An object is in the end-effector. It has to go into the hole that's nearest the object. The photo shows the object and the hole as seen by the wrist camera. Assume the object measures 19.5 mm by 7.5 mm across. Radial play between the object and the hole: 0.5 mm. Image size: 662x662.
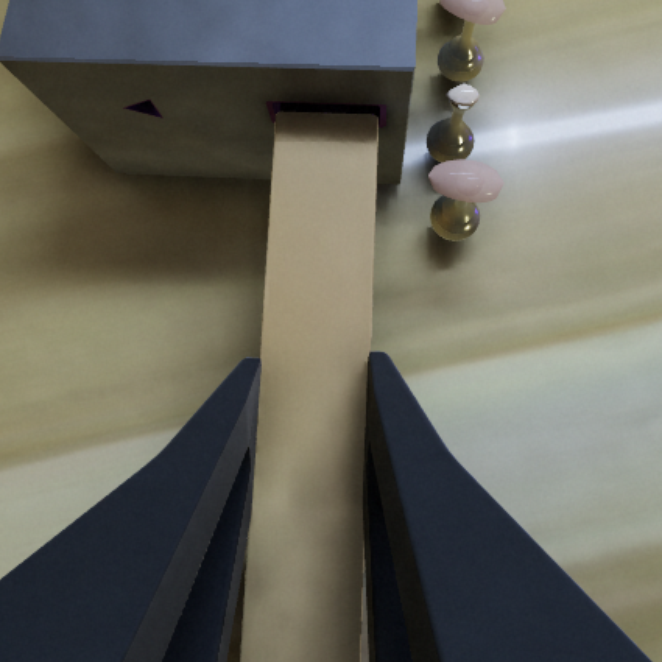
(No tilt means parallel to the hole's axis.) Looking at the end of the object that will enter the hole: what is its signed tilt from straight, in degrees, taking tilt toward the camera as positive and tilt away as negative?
5°
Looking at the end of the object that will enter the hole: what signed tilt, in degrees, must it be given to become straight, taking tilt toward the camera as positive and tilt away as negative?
-5°
